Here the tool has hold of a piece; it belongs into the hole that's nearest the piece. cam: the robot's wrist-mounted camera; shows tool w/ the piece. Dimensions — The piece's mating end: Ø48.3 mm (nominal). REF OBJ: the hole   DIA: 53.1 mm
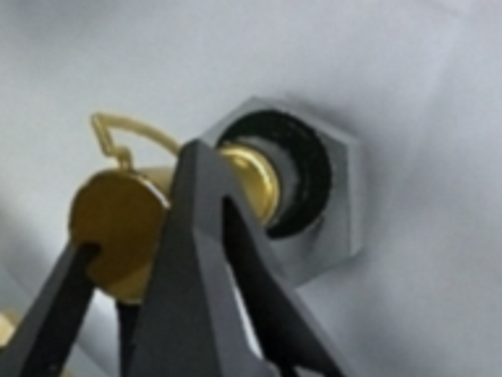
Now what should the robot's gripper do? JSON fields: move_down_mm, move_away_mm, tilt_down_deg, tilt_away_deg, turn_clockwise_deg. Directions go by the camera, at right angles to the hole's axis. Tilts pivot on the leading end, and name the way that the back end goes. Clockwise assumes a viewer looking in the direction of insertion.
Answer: {"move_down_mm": 9.0, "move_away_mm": 10.2, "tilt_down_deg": -4, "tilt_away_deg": 0, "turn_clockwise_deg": 0}
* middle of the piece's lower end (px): (269, 175)
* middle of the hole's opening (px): (258, 203)
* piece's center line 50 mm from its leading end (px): (210, 200)
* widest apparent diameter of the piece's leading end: 131 px
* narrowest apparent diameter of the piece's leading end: 121 px
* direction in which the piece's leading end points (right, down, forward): [0.51, -0.13, 0.85]
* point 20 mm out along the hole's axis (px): (237, 210)
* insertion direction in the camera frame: [0.53, -0.06, 0.85]
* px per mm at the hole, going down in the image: 2.6
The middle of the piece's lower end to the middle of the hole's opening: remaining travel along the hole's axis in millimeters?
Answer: Can't tell exactly at this size: roughly 0 to 13 mm. A closer look would help.
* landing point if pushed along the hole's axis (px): (276, 173)
